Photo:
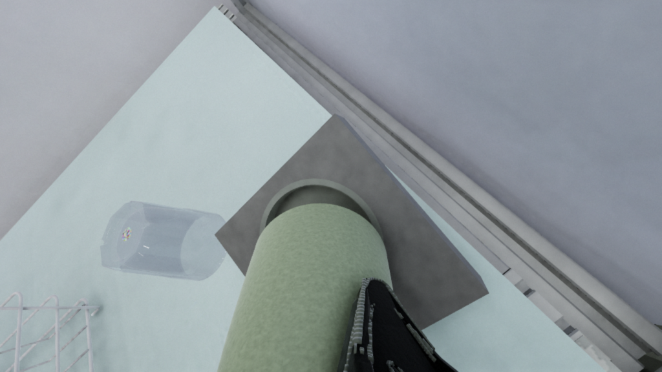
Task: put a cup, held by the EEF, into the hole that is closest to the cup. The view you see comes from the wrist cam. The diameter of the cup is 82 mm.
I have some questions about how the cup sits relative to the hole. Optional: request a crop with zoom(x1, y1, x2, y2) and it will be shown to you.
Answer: zoom(220, 42, 550, 372)
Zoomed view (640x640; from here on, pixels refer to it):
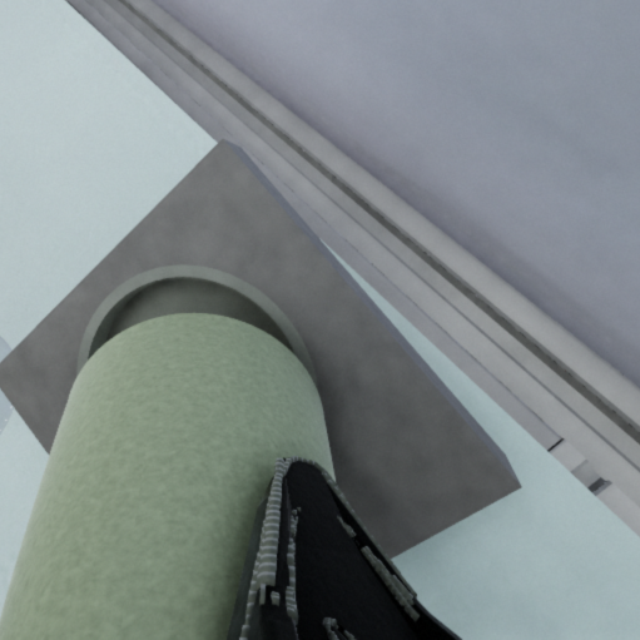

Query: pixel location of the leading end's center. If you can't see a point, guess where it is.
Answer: [194, 433]

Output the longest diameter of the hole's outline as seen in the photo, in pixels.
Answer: 238 px

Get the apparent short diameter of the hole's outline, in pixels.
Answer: 208 px

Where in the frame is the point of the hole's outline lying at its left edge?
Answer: [86, 381]

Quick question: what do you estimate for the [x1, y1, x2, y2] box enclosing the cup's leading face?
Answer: [65, 311, 323, 538]

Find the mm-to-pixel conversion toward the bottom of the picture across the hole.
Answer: 2.7

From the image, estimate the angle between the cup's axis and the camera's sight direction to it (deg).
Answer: 34 deg

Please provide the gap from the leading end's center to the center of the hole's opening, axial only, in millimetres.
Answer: 16.3 mm

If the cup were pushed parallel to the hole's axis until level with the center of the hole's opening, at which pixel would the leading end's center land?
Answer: [211, 414]

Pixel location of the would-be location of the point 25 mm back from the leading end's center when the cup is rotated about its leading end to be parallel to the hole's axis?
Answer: [161, 471]

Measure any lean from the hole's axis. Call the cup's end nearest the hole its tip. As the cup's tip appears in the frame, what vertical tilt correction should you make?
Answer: Tip tilted down

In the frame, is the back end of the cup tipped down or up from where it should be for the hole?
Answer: down

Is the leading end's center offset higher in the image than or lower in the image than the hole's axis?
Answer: lower

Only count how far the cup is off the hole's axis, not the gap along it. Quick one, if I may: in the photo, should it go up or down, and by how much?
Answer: Up, 6.4 mm

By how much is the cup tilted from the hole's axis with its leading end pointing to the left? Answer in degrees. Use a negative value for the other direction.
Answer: 18

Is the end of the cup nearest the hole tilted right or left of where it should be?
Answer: left
